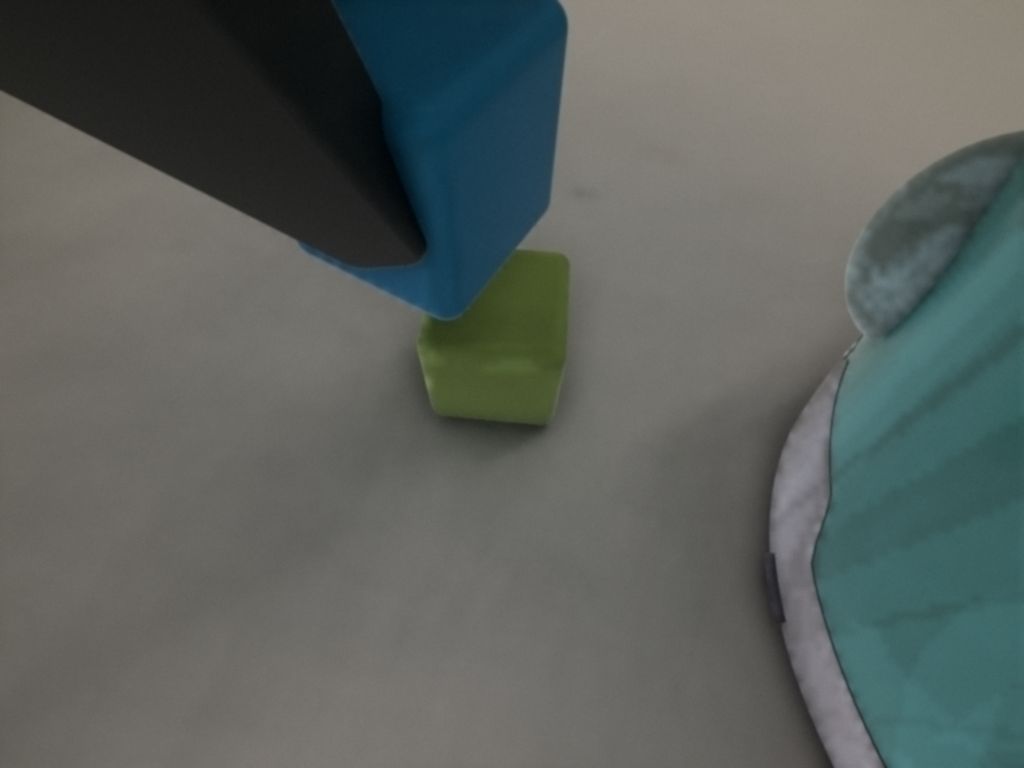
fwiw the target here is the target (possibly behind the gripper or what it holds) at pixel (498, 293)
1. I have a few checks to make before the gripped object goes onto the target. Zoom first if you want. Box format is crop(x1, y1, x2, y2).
crop(160, 0, 790, 630)
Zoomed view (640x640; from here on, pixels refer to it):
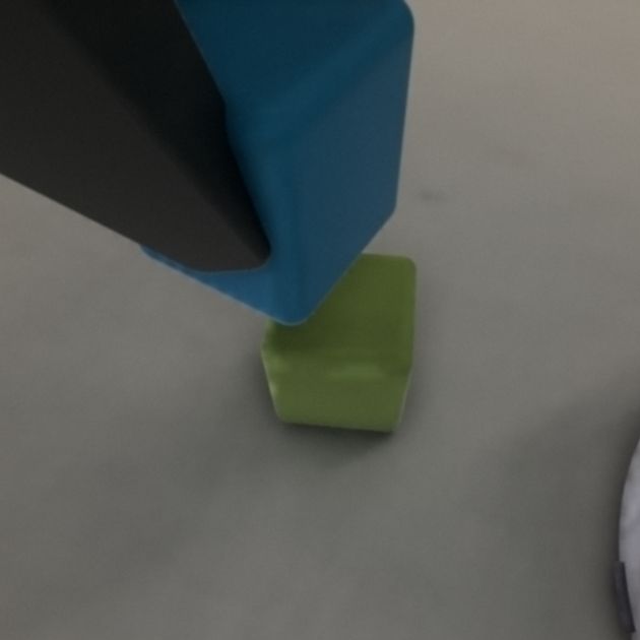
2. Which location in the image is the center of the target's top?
(343, 298)
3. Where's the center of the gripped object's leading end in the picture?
(274, 236)
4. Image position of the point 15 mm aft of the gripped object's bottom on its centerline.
(257, 131)
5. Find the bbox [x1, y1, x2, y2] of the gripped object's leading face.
[141, 157, 398, 338]
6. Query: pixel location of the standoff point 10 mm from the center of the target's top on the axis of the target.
(343, 255)
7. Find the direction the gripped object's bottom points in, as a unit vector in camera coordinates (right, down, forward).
[-0.02, 0.50, 0.86]
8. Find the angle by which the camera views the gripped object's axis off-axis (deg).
48
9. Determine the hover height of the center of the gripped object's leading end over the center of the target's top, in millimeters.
18
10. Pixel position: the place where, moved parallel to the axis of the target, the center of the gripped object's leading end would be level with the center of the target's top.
(287, 320)
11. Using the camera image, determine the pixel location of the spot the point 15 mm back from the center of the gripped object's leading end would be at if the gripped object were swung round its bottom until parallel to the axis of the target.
(258, 131)
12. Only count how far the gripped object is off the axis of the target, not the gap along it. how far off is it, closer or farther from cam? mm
closer, 4 mm
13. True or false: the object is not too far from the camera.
True
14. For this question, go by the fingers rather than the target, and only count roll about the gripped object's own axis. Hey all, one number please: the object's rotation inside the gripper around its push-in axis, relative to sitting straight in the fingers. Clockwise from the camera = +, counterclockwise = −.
12°
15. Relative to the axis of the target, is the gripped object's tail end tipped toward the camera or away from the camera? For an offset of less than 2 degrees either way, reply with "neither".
neither
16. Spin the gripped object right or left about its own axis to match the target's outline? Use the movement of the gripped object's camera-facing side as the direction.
right
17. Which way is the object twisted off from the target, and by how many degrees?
Clockwise, 25°
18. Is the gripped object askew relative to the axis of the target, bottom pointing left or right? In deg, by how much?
1 degree right
